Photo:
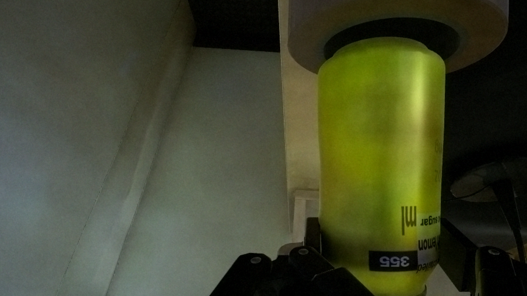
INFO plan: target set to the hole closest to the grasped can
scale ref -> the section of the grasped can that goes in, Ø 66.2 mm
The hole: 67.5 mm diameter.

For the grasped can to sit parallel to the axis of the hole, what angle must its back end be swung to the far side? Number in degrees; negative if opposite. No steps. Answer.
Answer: -1

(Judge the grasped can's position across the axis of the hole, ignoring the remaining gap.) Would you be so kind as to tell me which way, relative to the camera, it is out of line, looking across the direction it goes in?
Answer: Away from the camera

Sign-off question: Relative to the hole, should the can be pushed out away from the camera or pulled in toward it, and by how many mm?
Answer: In toward the camera, 5.5 mm

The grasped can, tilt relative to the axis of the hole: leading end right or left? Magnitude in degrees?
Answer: 0 degrees

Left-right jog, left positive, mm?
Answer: -4.5 mm

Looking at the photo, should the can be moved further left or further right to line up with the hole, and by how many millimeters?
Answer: Further right, 4.5 mm
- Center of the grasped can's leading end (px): (379, 57)
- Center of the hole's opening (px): (388, 52)
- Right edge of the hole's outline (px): (458, 48)
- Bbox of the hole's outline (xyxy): [323, 17, 460, 75]
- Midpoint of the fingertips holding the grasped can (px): (373, 228)
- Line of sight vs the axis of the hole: 67 degrees
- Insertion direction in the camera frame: [0.03, -1.00, 0.01]
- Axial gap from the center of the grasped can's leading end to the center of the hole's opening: 0.1 mm
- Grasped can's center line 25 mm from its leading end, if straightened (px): (377, 103)
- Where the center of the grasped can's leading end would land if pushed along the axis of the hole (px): (379, 57)
